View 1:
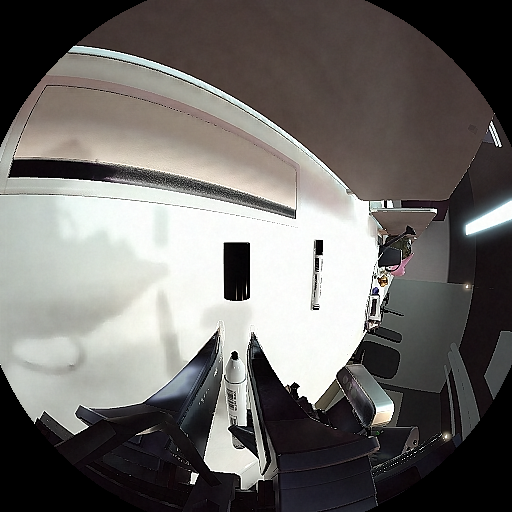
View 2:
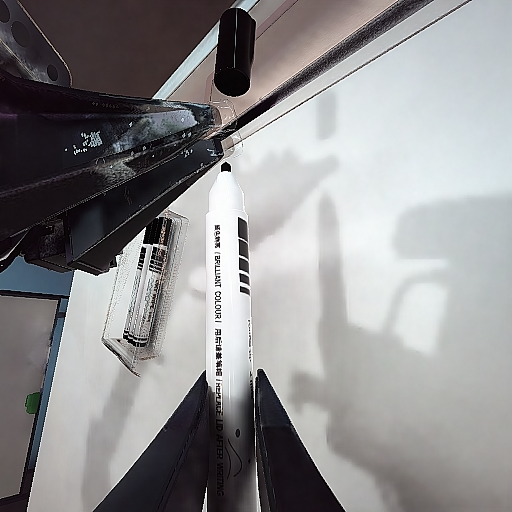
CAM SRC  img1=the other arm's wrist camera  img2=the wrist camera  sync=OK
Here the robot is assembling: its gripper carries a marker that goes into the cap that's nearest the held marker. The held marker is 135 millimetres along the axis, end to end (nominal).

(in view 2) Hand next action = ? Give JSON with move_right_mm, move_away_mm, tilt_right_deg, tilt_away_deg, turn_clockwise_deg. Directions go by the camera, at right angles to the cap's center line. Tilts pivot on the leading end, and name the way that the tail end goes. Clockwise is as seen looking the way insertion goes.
{"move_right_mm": 0.0, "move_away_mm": -2.1, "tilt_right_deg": -5, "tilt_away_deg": 0, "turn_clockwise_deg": 0}
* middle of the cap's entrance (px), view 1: (236, 297)
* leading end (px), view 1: (234, 350)
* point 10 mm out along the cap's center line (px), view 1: (237, 313)
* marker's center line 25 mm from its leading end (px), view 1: (235, 378)
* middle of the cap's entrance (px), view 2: (232, 83)
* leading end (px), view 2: (225, 161)
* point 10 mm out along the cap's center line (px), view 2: (230, 103)
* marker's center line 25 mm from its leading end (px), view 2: (226, 221)
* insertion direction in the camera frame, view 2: [0.05, -0.97, 0.24]
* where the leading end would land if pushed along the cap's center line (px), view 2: (231, 87)
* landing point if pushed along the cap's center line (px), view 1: (233, 297)
